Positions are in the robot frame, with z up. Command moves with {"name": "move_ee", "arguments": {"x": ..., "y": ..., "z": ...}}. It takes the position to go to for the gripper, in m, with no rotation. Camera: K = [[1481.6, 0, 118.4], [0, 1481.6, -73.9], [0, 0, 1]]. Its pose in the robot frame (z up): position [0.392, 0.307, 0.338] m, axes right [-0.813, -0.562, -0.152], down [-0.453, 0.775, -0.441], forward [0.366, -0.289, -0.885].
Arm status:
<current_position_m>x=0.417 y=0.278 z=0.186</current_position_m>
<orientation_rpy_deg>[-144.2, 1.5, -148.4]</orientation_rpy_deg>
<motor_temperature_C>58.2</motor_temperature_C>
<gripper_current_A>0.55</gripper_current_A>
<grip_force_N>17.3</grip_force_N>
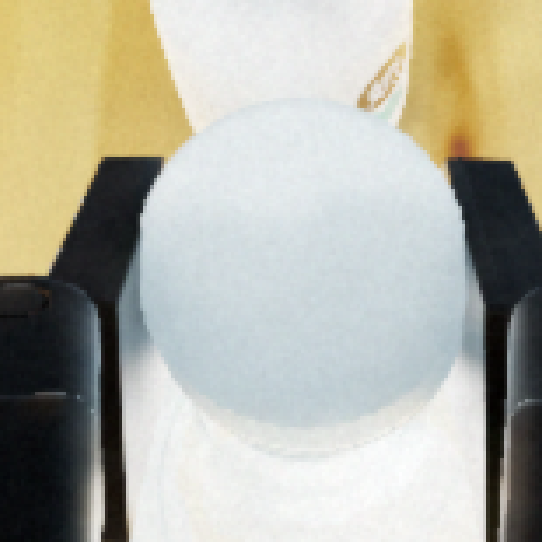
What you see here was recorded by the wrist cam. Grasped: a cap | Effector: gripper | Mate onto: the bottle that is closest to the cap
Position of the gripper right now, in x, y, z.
x=0.417 y=0.278 z=0.186
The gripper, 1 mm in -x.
{"name": "move_ee", "arguments": {"x": 0.416, "y": 0.278, "z": 0.186}}
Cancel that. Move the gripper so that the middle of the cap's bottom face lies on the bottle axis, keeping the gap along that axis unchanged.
{"name": "move_ee", "arguments": {"x": 0.419, "y": 0.280, "z": 0.186}}
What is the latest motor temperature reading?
58.2 C
